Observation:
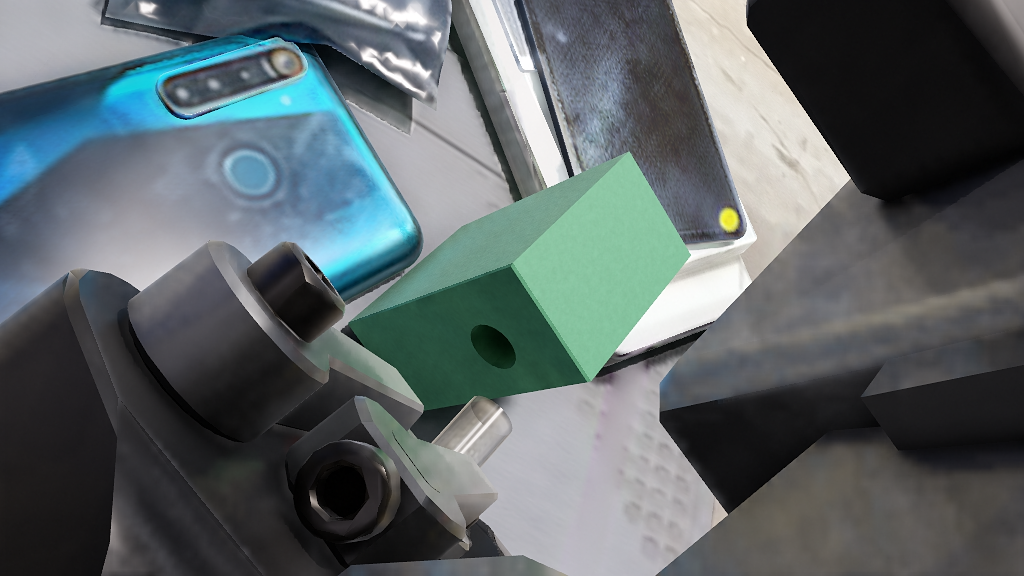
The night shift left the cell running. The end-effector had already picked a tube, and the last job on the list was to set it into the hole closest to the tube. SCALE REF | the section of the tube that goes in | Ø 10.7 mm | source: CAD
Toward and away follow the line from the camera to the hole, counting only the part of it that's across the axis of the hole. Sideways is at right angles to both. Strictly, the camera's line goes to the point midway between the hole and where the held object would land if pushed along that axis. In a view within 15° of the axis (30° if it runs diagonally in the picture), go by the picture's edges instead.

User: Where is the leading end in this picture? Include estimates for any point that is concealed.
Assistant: (491, 415)
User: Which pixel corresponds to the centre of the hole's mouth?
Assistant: (492, 347)
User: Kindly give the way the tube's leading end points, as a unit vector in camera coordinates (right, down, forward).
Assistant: [0.58, -0.57, 0.58]
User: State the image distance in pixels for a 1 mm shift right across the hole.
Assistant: 4.6
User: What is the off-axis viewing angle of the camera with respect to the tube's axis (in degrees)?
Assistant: 62°
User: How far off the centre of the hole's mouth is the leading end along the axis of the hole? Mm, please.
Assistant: 13 mm
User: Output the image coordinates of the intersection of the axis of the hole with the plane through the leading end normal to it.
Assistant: (456, 385)
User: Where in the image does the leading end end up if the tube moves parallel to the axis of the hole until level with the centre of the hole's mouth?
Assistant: (526, 376)
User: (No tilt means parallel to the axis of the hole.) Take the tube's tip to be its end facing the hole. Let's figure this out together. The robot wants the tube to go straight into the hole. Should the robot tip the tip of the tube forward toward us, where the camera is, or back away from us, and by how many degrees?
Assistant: Back away from us, 3 degrees.
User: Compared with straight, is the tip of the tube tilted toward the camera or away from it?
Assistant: The tip is tilted 3° toward the camera.
